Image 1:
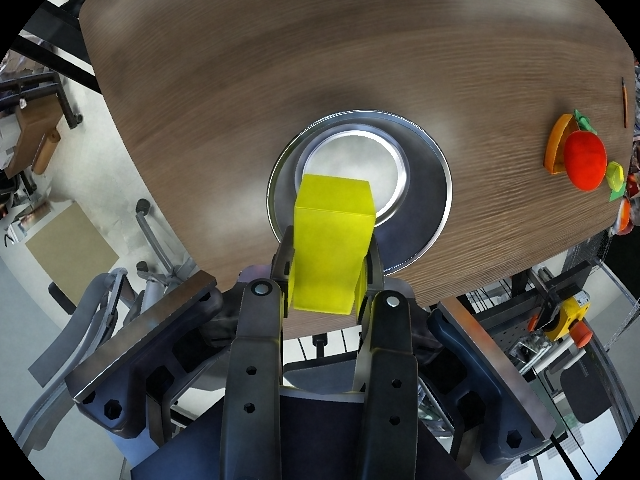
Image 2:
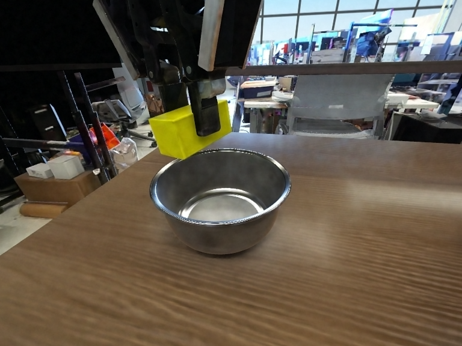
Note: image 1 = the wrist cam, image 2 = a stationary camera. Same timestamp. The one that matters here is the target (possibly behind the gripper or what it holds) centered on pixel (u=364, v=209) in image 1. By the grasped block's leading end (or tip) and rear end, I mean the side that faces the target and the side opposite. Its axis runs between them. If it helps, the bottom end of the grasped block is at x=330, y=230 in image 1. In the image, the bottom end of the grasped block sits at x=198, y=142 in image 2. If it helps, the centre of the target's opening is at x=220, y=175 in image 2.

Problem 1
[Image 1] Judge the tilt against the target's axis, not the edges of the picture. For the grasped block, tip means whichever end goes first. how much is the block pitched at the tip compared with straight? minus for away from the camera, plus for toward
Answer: +2°
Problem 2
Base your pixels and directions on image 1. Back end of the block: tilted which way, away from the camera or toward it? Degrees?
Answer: Away from the camera, 2°
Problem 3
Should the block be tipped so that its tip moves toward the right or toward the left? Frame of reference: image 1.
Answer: Its tip should move toward the left.
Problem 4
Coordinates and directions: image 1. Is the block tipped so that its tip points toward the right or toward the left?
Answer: Its tip points toward the right.
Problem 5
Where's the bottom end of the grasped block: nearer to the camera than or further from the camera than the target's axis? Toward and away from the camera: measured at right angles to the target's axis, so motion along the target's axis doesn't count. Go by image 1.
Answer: nearer
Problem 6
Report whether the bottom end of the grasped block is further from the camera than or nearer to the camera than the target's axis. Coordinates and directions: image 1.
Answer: nearer
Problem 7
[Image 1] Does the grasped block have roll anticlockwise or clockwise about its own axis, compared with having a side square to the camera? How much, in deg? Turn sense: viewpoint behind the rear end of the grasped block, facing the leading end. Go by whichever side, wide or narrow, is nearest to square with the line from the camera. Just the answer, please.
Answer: clockwise, 3°
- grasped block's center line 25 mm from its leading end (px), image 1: x=327, y=264
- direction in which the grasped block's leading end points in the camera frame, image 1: [0.07, -0.61, 0.79]
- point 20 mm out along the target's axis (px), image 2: x=219, y=154
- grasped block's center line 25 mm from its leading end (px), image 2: x=192, y=113
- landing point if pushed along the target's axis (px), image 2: x=201, y=168
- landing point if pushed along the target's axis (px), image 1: x=327, y=207
